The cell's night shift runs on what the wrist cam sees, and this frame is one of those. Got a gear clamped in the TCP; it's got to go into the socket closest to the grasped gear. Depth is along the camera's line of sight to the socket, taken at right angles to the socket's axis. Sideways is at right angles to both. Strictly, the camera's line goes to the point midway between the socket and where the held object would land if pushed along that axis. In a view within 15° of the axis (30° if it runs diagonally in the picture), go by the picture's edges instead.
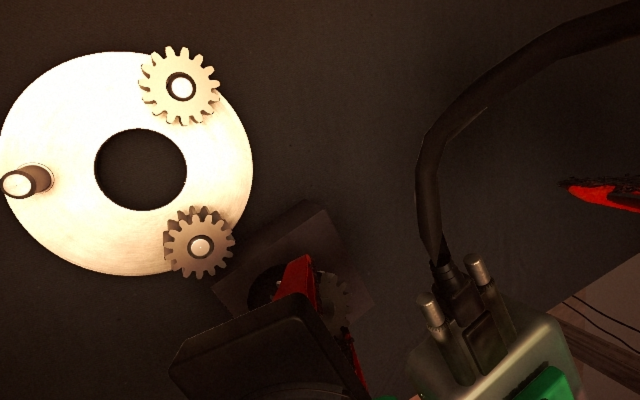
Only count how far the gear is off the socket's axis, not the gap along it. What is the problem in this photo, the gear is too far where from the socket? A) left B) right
B
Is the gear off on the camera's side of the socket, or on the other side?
the camera's side
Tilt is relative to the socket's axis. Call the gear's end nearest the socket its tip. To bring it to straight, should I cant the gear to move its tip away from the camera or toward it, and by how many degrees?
Tip toward the camera, 5°
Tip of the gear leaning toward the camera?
No
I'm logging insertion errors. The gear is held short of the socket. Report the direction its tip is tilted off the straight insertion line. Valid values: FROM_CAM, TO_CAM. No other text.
FROM_CAM
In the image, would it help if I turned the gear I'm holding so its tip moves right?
Yes
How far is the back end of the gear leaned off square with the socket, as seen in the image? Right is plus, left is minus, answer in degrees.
16°
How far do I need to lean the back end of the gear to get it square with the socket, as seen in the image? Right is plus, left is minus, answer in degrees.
-16°
